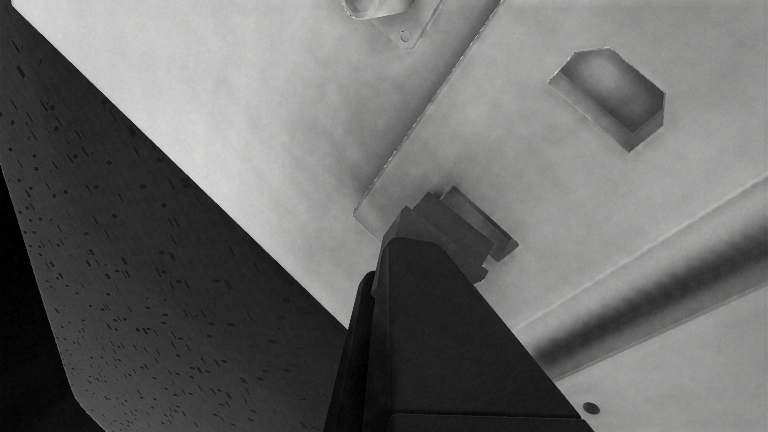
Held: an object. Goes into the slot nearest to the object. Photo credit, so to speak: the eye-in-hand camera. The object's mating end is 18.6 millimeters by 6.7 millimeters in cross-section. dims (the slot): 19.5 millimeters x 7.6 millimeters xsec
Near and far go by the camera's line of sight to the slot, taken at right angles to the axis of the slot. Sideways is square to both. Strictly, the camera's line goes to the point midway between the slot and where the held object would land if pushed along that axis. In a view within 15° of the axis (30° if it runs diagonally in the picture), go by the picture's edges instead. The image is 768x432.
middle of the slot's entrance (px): [475, 224]
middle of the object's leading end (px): [453, 225]
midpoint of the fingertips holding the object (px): [401, 264]
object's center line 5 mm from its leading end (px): [444, 238]
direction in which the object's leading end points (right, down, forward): [0.51, -0.53, 0.68]
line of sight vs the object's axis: 42 degrees
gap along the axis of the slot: 0.0018 m
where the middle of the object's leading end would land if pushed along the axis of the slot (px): [456, 221]
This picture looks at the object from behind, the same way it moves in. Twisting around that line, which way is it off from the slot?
Counterclockwise.
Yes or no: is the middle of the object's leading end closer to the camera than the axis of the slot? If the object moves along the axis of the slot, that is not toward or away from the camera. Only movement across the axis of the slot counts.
no
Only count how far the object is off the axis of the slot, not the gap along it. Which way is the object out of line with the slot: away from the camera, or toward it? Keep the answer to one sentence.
It is out of line away from the camera.
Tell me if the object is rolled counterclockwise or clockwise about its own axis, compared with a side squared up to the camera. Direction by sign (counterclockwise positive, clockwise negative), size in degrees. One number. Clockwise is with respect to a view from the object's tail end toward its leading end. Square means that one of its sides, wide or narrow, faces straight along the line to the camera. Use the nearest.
-4
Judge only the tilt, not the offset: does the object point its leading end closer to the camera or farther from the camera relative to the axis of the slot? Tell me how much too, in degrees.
6 degrees closer
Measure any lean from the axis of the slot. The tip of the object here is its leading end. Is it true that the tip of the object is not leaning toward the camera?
No
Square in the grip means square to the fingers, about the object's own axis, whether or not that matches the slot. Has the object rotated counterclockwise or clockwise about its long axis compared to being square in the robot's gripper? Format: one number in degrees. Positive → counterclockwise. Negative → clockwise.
-1
